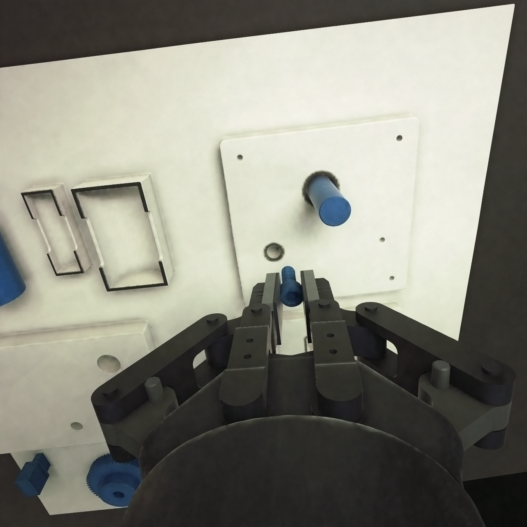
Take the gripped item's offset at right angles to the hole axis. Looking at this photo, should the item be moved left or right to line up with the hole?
It should be moved left.
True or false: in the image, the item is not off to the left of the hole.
True
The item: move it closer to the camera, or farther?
Closer
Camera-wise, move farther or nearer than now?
Nearer
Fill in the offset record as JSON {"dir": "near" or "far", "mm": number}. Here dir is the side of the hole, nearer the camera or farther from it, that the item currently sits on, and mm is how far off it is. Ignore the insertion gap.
{"dir": "far", "mm": 3}
